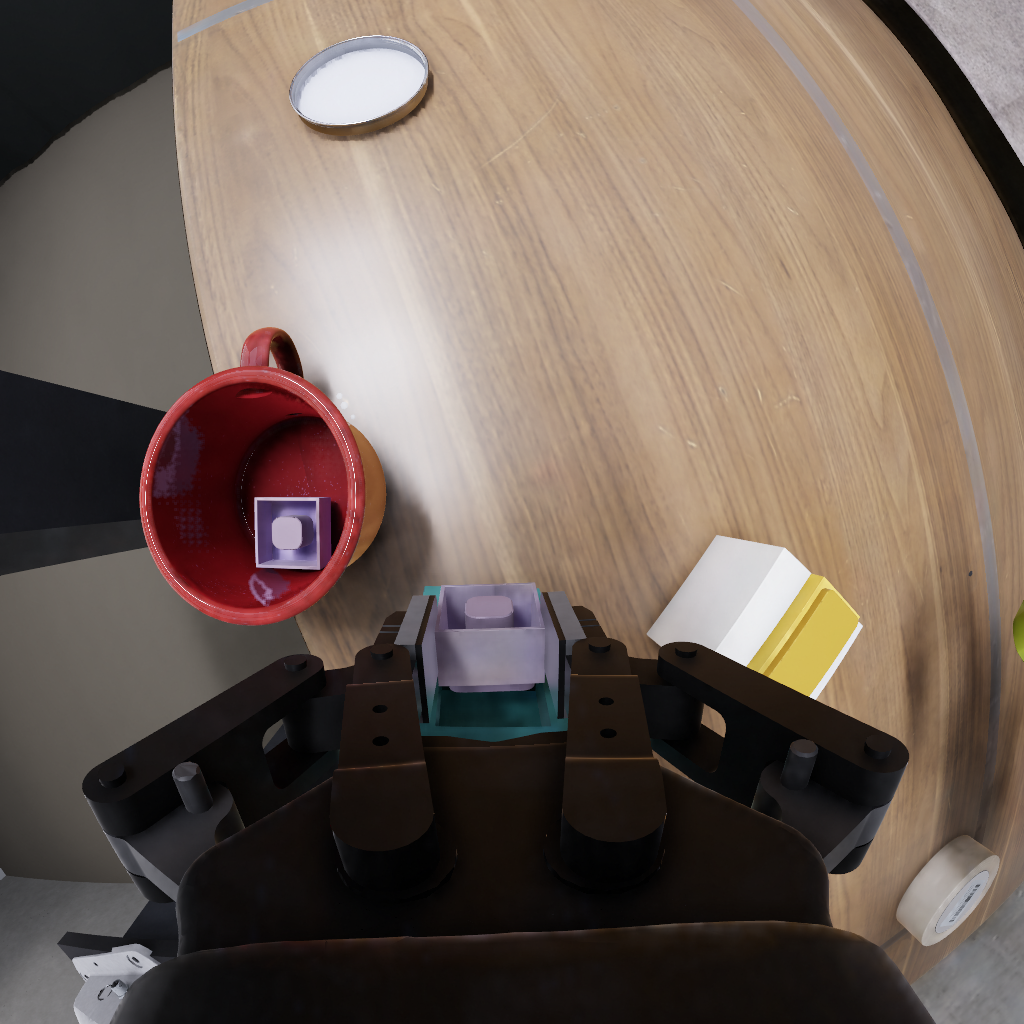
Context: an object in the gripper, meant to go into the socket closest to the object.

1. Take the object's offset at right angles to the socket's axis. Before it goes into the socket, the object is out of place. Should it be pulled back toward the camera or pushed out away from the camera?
Pulled back

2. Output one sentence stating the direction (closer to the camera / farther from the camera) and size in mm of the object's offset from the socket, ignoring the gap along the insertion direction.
The object is 2.6 mm farther from the camera.

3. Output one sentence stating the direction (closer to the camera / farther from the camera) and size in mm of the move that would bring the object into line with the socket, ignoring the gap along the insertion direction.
Move it 2.6 mm closer to the camera.

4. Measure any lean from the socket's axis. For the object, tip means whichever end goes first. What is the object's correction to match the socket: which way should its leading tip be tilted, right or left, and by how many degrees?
Left, 4 degrees

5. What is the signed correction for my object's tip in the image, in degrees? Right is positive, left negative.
-4°

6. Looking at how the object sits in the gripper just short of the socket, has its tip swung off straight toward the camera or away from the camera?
Its tip has swung 2° toward the camera.
